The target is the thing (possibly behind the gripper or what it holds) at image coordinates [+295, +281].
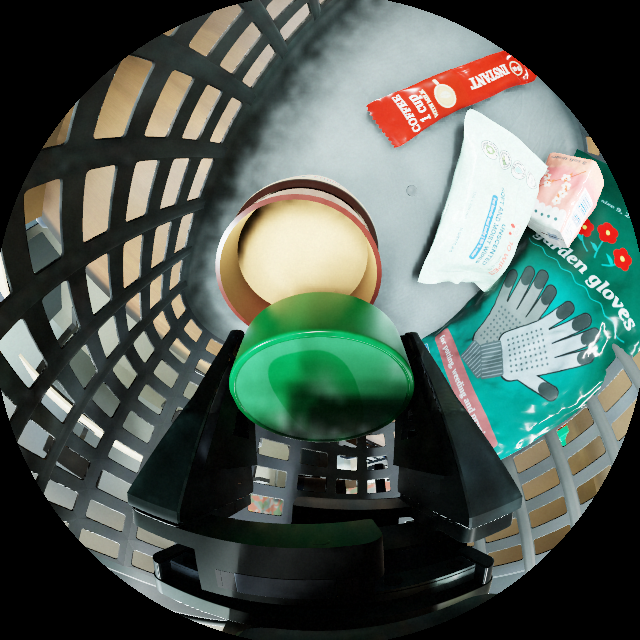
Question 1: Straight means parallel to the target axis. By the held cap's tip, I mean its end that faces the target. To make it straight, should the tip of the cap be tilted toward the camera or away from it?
The tip should be tilted 4° toward the camera.

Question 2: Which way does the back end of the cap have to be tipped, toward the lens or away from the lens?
Away from the lens

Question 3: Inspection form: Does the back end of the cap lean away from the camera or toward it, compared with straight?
The back end leans 4° toward the camera.

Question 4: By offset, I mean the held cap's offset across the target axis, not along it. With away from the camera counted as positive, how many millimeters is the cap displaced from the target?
34 mm

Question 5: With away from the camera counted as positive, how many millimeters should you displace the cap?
-34 mm

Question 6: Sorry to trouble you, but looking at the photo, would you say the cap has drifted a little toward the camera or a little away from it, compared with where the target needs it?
away

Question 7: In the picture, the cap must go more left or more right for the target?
More left

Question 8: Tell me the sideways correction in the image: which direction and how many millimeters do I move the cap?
Left, 12 mm
